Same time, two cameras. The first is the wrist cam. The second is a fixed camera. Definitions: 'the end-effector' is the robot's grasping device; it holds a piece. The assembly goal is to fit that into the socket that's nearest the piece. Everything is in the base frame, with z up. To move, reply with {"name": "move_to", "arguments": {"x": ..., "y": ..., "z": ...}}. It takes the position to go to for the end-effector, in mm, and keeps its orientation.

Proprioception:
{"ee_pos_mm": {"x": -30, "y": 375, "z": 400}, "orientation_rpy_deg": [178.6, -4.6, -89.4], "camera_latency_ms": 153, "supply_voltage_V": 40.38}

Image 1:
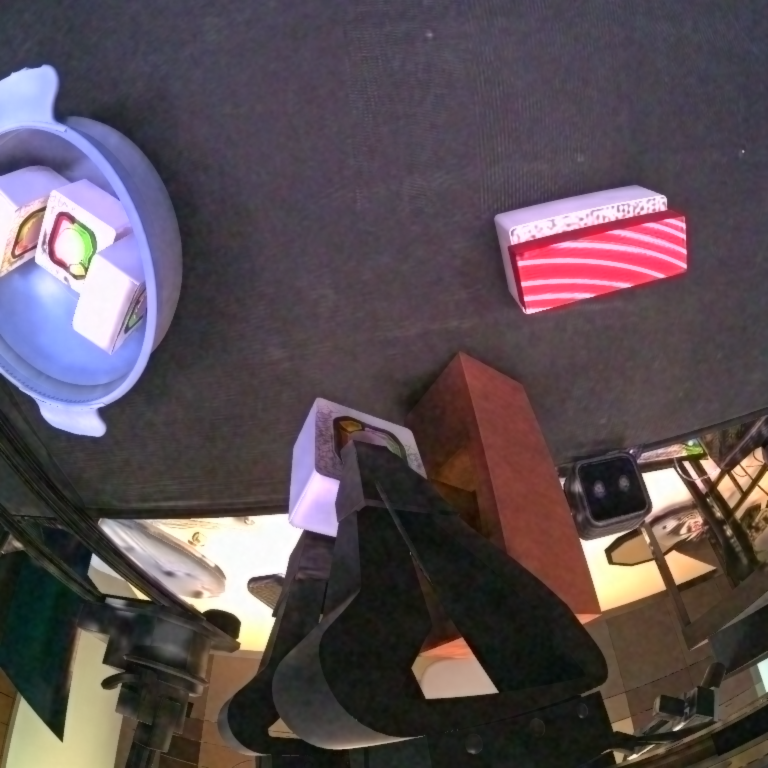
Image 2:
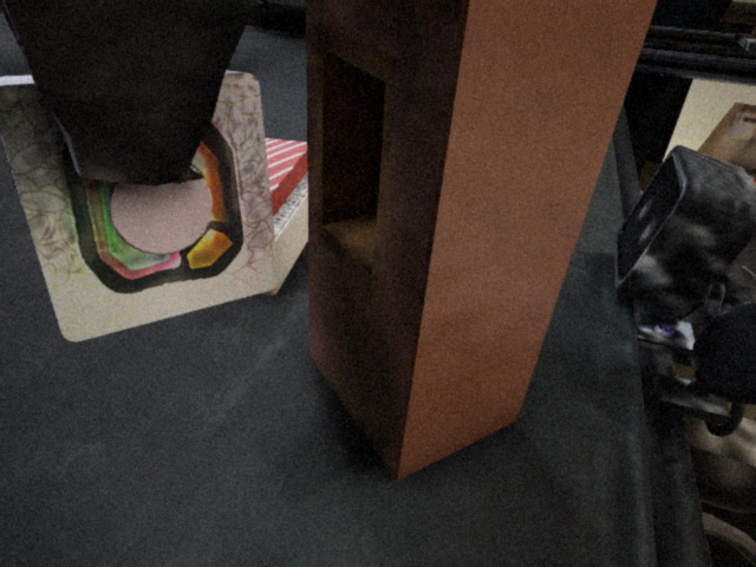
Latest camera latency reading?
153 ms
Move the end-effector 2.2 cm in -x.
{"name": "move_to", "arguments": {"x": -52, "y": 375, "z": 400}}
